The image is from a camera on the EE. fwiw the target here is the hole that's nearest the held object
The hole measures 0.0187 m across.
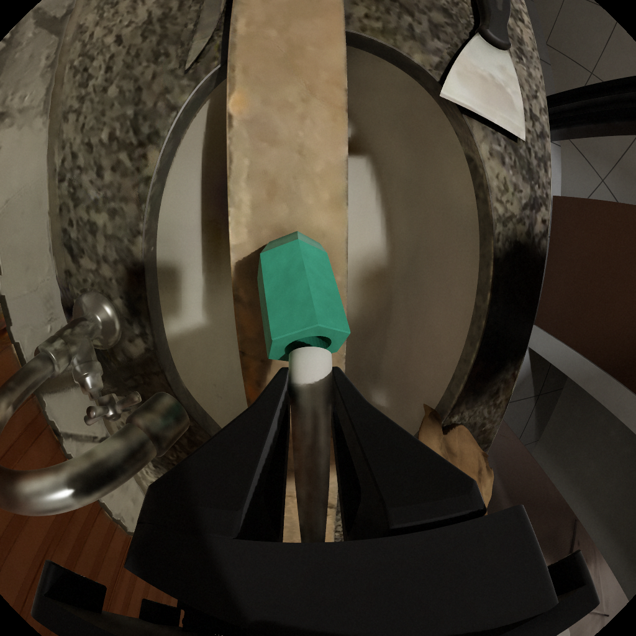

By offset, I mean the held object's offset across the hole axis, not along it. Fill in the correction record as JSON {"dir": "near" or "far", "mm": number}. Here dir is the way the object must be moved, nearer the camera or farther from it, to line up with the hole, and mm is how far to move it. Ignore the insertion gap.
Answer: {"dir": "near", "mm": 2.2}
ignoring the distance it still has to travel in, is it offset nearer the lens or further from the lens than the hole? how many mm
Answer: further from the lens, 2.2 mm
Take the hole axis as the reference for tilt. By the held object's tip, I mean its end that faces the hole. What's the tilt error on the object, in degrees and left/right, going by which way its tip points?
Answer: 10° right
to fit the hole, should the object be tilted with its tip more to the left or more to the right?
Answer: left
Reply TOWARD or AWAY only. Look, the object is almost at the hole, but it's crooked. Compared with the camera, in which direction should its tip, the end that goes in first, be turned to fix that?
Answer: TOWARD
